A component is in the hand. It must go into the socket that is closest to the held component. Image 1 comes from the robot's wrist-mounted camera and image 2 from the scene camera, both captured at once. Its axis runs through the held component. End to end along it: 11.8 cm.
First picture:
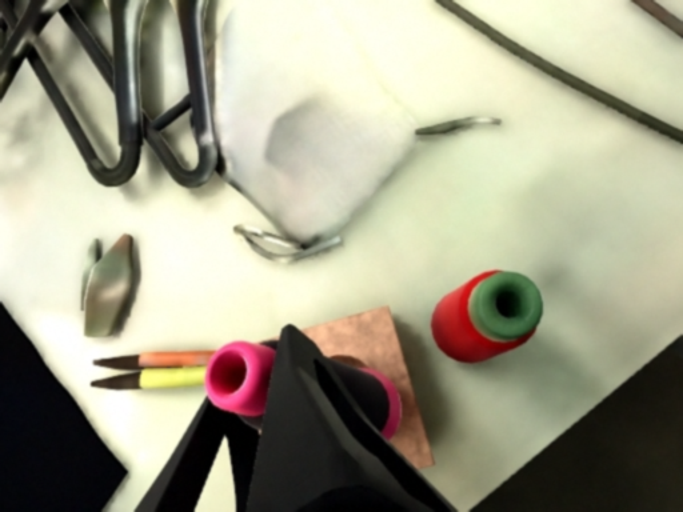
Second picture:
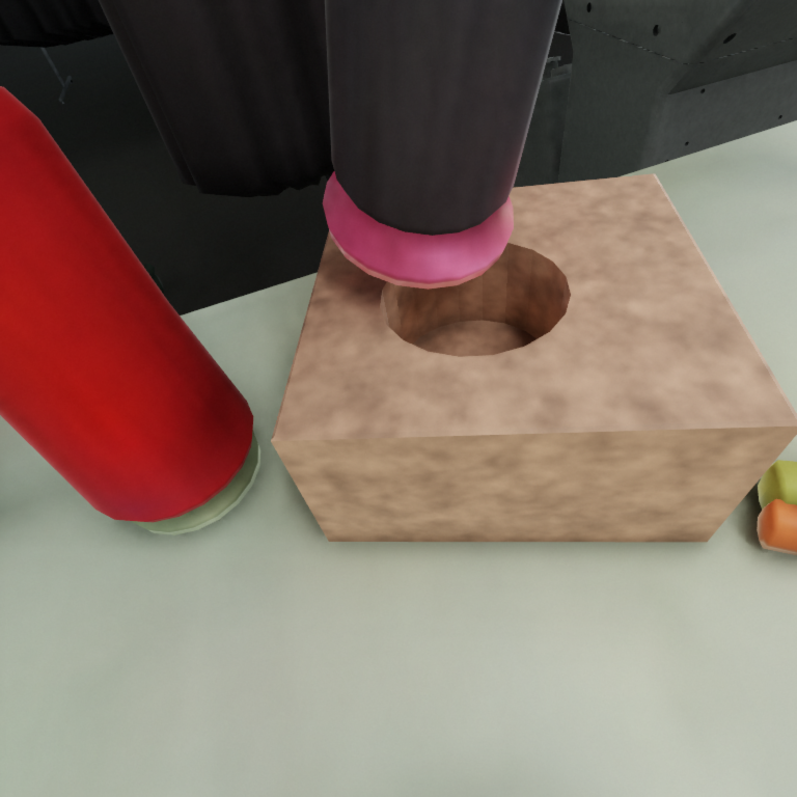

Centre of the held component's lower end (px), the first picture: (363, 409)
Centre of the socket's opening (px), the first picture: (340, 393)
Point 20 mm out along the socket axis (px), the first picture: (335, 395)
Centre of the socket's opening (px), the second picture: (472, 292)
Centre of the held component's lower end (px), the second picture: (418, 218)
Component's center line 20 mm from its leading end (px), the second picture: (431, 134)
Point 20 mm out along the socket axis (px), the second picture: (470, 208)
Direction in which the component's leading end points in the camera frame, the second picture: [-0.09, 0.45, 0.89]
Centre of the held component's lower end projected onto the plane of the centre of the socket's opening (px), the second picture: (423, 268)
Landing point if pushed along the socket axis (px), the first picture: (365, 407)

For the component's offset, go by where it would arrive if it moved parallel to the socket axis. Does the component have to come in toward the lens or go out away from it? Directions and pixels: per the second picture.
in

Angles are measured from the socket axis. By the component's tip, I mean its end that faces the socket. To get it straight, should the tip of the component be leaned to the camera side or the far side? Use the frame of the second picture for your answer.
Lean it 14° to the camera side.

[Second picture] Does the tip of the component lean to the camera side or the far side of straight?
It leans to the far side, by 14°.

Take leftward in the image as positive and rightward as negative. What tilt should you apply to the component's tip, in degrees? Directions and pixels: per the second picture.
-13°

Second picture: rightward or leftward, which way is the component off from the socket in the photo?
leftward

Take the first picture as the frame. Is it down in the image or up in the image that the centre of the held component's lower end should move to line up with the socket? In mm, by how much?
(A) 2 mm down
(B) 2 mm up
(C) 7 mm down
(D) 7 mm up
D

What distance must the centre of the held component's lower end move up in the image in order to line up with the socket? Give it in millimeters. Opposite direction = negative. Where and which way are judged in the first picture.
7

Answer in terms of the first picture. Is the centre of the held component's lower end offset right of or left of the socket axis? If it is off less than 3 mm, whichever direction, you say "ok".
Right
